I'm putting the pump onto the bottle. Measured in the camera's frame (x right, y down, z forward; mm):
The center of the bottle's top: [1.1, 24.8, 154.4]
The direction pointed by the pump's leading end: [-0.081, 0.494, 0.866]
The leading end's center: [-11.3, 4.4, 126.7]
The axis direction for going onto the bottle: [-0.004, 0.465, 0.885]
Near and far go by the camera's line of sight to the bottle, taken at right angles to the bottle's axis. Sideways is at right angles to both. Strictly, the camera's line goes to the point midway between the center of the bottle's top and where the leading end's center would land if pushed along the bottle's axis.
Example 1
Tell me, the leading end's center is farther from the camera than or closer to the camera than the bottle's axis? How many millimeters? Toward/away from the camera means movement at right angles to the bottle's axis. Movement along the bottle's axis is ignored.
Farther, 6.3 mm
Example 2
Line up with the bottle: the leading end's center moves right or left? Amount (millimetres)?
Right, 12.0 mm
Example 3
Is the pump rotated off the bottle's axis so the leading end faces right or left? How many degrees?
Left, 5°
